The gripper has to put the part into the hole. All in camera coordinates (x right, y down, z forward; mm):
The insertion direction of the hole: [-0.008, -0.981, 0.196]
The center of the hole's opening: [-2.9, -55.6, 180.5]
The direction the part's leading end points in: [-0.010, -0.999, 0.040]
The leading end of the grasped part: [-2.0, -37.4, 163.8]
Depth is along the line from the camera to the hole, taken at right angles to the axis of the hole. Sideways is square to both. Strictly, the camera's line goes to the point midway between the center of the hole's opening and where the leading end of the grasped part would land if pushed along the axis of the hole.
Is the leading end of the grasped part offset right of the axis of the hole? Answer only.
yes
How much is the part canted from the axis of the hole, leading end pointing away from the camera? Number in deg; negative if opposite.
-9
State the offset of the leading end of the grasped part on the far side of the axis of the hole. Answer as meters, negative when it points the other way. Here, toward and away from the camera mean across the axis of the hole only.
-0.013
